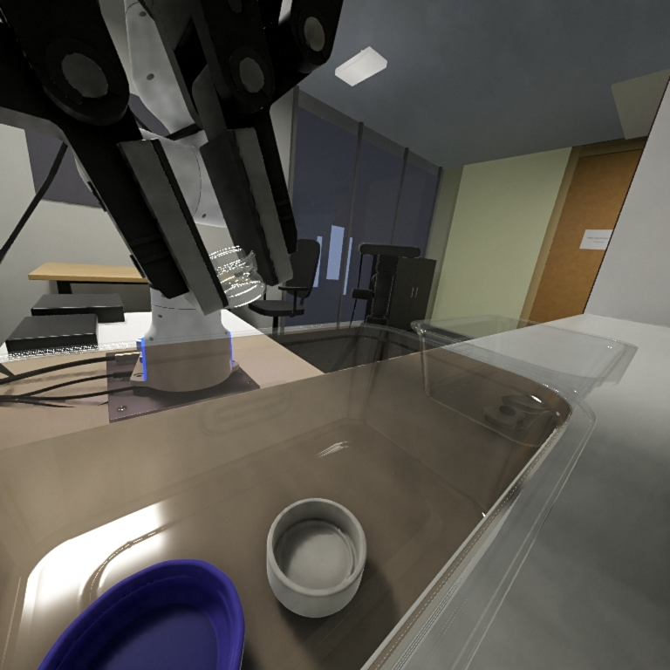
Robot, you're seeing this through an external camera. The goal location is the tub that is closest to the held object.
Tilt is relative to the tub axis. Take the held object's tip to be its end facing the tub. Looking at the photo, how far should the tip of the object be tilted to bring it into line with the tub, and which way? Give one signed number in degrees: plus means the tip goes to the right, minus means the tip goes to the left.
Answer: -21.1°
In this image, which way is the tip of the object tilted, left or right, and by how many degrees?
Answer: Right, 21.1 degrees
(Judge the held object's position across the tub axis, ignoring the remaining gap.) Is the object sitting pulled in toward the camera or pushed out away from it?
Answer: Pushed out away from the camera, 15.1 mm.
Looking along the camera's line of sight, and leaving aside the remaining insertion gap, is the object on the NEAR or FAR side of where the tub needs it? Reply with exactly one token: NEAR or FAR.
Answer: FAR
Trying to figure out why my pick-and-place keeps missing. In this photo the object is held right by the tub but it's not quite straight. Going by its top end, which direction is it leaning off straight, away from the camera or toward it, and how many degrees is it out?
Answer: Toward the camera, 16.6°
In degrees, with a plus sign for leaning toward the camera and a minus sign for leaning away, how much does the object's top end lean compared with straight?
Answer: +16.6°
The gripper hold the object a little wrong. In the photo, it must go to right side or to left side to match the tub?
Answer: Right side
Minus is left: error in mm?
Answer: -20.6 mm
